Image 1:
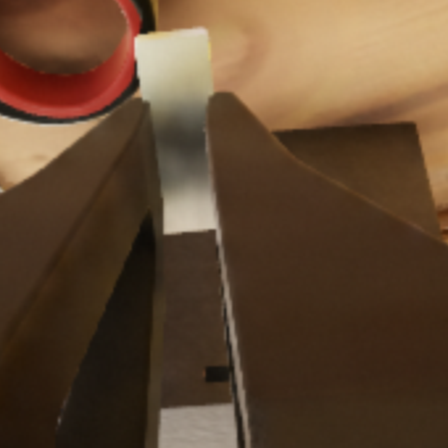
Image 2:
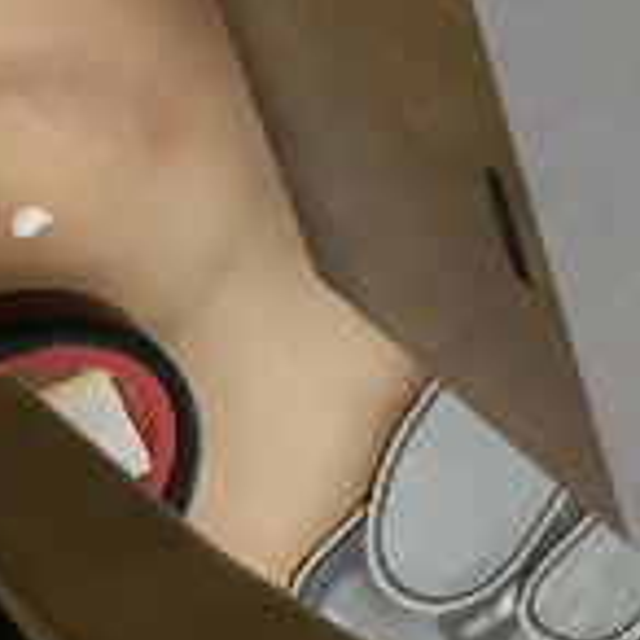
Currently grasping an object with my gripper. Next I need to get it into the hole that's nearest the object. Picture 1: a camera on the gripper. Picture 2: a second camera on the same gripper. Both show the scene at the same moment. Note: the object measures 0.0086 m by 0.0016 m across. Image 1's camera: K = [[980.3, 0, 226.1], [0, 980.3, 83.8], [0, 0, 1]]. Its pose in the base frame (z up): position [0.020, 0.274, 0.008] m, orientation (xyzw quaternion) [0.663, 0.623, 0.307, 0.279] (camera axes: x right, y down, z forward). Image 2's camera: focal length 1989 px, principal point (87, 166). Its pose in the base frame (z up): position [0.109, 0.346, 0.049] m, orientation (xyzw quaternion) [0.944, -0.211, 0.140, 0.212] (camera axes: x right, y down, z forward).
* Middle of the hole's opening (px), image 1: (236, 372)
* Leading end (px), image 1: (194, 228)
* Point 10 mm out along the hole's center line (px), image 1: (234, 341)
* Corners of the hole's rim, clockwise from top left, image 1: (203, 367), (268, 362), (270, 378), (204, 383)
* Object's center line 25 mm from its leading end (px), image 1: (173, 69)
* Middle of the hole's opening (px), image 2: (507, 225)
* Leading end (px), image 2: (129, 418)
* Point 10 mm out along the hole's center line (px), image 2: (377, 297)
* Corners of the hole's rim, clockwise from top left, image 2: (479, 160), (499, 173), (534, 290), (514, 275)
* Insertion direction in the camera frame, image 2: [0.87, -0.46, 0.17]
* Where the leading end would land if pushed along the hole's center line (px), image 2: (462, 234)
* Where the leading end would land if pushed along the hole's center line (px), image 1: (205, 325)
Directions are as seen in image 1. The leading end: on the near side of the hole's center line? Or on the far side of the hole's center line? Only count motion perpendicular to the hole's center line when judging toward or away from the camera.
Far side
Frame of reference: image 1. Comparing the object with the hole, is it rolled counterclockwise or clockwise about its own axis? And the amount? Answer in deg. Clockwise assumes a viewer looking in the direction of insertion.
Clockwise, 1 degree
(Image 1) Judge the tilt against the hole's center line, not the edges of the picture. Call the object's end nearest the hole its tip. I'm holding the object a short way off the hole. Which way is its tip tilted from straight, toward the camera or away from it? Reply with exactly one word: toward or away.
toward
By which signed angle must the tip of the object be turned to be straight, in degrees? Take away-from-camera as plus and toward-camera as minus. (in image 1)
+14°
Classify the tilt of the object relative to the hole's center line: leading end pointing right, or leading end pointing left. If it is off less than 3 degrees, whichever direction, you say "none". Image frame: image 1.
none
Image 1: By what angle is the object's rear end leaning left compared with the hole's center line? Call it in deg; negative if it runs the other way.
1
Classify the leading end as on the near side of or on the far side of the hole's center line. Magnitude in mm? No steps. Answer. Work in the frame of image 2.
Far side, 8.8 mm
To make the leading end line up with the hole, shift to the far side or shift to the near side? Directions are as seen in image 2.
Near side
